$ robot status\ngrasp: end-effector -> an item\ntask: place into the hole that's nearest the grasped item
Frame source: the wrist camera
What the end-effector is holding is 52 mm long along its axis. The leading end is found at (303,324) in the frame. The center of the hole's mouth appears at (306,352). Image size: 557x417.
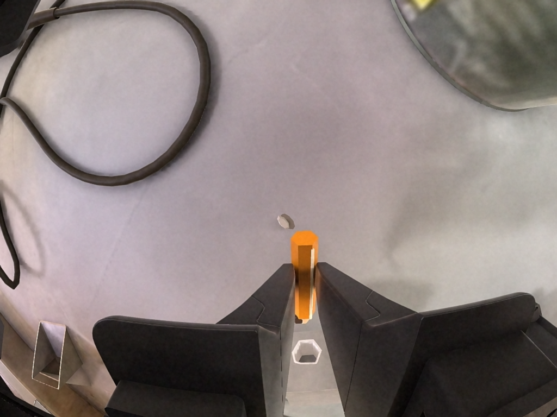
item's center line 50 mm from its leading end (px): (304,242)
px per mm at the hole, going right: 2.0
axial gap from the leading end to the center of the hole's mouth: 15.5 mm
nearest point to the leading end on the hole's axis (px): (305,340)
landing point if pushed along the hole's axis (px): (305,337)
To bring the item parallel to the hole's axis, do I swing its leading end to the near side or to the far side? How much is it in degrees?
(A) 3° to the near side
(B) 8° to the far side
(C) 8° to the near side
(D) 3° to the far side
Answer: B
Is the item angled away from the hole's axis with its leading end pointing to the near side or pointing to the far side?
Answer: near side
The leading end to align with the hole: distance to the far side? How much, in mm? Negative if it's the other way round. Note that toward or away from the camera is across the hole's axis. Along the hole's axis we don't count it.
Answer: -8.7
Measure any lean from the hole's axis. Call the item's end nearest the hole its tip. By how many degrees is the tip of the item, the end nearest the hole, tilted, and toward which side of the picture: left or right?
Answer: 4° to the left
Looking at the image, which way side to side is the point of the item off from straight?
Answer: Left
